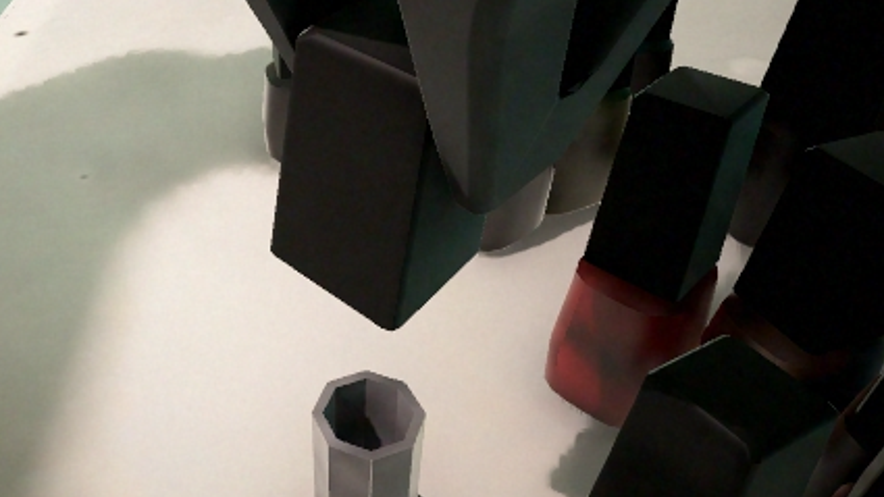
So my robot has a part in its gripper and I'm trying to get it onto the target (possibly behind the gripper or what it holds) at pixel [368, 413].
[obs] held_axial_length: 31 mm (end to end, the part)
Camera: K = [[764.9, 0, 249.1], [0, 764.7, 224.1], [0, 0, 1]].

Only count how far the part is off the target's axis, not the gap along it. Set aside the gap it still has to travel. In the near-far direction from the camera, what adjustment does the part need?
Move it nearer the camera.
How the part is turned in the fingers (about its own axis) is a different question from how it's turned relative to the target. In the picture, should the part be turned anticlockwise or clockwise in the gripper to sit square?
clockwise
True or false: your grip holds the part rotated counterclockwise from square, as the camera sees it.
True
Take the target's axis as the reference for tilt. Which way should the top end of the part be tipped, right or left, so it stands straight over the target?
It should be tipped left.
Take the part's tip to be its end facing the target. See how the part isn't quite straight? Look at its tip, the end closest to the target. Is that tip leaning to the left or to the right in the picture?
Left
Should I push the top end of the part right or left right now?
Left
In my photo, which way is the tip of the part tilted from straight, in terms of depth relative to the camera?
Away from the camera
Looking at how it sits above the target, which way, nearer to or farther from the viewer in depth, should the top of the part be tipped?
Away from the viewer
